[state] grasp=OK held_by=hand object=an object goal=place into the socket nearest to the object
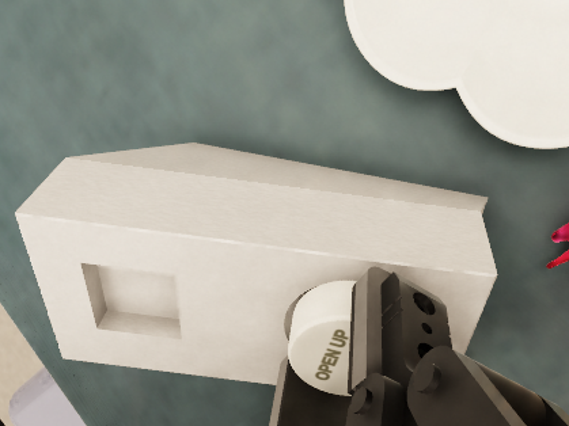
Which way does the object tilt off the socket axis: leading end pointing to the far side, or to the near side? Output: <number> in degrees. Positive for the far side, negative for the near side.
0

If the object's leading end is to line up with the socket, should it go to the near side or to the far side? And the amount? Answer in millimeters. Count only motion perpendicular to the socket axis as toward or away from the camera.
far side, 6.3 mm

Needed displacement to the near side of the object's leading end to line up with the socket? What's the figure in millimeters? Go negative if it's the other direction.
-6.3

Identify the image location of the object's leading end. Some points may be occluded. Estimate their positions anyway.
[349, 323]

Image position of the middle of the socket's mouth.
[346, 330]

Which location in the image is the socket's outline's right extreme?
[410, 333]

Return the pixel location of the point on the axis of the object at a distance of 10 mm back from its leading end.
[347, 349]

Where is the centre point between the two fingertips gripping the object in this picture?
[353, 346]

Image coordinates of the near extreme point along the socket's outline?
[349, 281]

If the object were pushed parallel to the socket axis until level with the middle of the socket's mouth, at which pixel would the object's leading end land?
[349, 314]

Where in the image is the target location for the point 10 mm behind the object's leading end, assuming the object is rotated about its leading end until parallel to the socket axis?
[347, 349]
